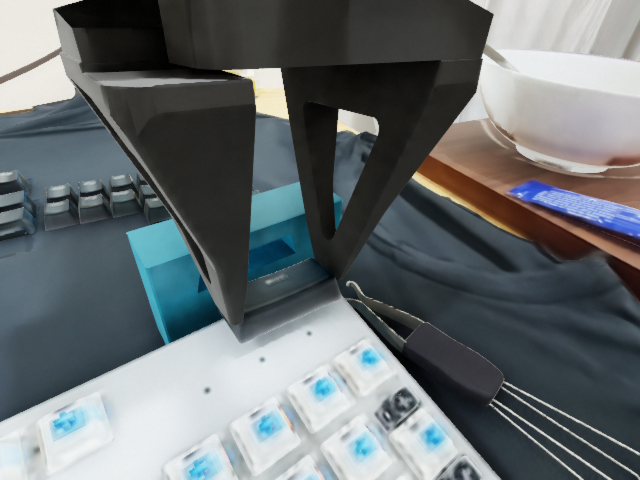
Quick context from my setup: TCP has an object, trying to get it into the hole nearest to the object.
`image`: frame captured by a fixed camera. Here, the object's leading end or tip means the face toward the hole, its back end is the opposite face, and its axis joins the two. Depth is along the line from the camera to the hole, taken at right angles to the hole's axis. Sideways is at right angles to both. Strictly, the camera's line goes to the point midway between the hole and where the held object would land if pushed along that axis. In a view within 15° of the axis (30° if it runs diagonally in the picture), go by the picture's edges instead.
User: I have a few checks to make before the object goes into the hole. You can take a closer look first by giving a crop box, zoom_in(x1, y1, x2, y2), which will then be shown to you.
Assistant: zoom_in(140, 140, 330, 330)
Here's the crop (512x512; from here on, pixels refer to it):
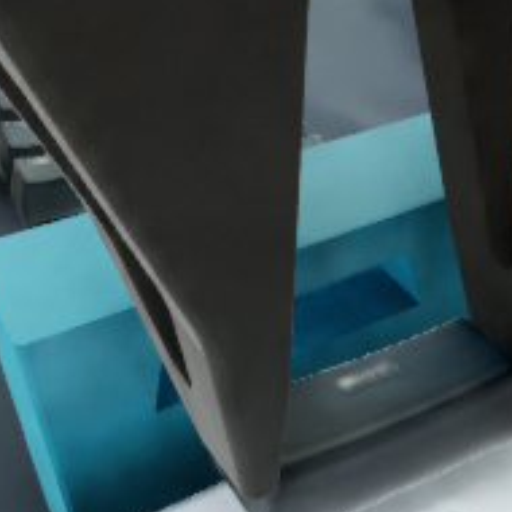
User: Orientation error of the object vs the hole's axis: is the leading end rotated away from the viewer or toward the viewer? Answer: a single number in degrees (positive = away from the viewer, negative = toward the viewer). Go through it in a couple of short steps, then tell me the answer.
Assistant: If it were straight, the object would be seen about 50° from end-on
It's seen about 49° from end-on
Its back end leans 50 - 49 = 1° toward the viewer, so its leading end points away from the viewer
Answer: 1
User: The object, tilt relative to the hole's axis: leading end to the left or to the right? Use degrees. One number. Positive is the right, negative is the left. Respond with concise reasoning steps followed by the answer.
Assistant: Leading end at (351, 375)
10 mm back along its center line: (389, 418)
If it were straight, that would be at (390, 418)
The difference has a component of 0.6 px to the left
At about 7.75 px/mm, that's 0.6 / 7.75 = 0.1 mm
Its back end leans asin(0.1 / 10) = 1° that way, so its leading end points to the right
Answer: 1
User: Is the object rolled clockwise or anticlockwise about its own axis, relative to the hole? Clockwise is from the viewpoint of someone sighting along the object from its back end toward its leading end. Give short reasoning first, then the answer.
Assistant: Across its leading end, its midline runs from (207, 429) to (473, 329)
Matched to the hole, that would run from (208, 435) to (474, 323)
So it's rolled about 3° clockwise
Answer: Clockwise
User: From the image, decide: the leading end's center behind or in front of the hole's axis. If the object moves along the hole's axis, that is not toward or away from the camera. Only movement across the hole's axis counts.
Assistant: Behind
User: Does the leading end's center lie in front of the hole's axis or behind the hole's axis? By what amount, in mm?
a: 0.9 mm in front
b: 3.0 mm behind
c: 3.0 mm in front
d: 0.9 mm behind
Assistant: d
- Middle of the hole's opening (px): (295, 326)
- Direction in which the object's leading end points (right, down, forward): [-0.59, -0.49, 0.64]
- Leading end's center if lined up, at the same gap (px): (341, 378)
